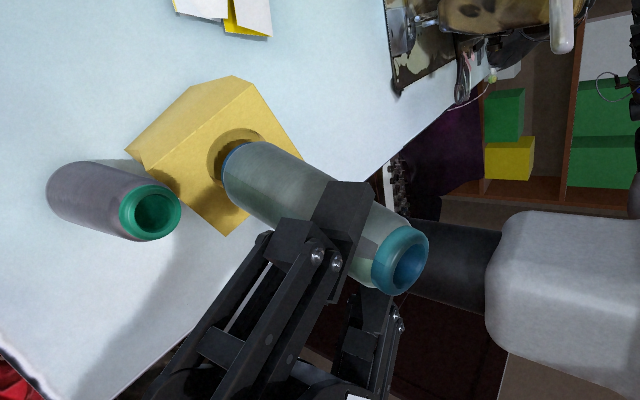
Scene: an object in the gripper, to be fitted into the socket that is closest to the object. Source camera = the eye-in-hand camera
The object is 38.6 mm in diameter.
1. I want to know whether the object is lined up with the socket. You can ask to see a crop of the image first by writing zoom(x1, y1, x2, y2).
zoom(120, 10, 450, 340)
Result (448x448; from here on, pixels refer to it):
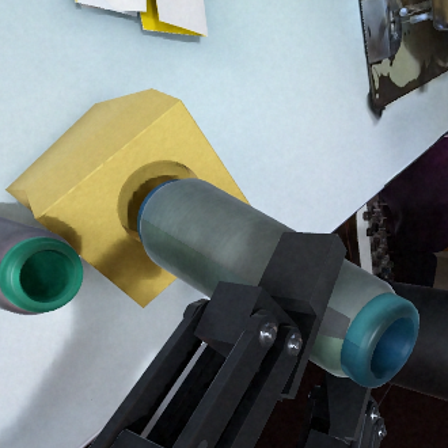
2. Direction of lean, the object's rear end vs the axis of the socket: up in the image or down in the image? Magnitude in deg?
Up, 4°
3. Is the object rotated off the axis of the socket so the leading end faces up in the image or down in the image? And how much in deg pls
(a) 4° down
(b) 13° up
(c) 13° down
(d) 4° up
a
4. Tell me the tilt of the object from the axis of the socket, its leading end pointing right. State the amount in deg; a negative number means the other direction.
-6
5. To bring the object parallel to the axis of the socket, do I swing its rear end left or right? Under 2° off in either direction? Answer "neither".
Left
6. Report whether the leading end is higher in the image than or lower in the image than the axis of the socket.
Higher
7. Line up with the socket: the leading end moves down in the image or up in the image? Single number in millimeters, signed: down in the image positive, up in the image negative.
+3
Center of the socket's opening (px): (163, 204)
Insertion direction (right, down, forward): [-0.54, -0.43, 0.73]
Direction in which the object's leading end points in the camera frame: [-0.62, -0.34, 0.70]
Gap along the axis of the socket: 25 mm
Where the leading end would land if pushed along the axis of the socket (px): (157, 200)
